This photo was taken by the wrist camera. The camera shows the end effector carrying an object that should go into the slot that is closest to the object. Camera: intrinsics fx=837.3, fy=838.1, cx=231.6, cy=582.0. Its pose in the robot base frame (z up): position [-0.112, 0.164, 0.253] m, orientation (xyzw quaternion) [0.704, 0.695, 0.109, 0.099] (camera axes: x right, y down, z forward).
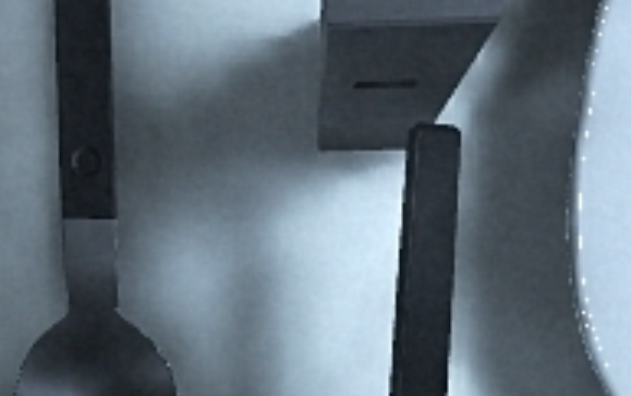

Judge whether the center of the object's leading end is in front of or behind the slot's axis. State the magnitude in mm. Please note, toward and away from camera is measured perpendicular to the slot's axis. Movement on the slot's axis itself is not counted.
2.9 mm in front
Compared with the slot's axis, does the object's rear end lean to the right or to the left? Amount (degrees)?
1° left
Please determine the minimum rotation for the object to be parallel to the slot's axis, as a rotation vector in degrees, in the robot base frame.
[0, 1, 1]
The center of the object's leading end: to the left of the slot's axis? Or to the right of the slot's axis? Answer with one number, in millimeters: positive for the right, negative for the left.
7.9
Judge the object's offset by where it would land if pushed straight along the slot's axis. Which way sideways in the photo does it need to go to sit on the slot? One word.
left
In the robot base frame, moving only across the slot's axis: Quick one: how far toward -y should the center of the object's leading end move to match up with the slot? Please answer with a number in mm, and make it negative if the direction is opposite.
7.2
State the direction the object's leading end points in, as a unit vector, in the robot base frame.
[-1.00, 0.01, -0.01]
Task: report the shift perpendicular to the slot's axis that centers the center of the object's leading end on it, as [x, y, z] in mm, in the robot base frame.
[0.0, -7.2, -4.4]
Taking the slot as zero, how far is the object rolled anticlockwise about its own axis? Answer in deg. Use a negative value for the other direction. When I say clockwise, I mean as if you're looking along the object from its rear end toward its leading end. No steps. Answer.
-25
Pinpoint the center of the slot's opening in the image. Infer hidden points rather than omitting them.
(386, 84)
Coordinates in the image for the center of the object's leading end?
(435, 124)
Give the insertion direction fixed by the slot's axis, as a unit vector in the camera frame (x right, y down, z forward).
[-0.01, -0.96, -0.29]
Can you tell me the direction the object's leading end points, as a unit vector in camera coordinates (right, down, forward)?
[0.00, -0.96, -0.28]
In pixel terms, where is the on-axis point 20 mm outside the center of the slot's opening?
(381, 218)
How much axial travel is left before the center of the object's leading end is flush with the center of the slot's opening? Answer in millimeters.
6.7 mm
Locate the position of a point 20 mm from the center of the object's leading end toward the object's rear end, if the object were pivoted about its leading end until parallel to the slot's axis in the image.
(427, 258)
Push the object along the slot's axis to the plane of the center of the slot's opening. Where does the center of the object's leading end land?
(437, 76)
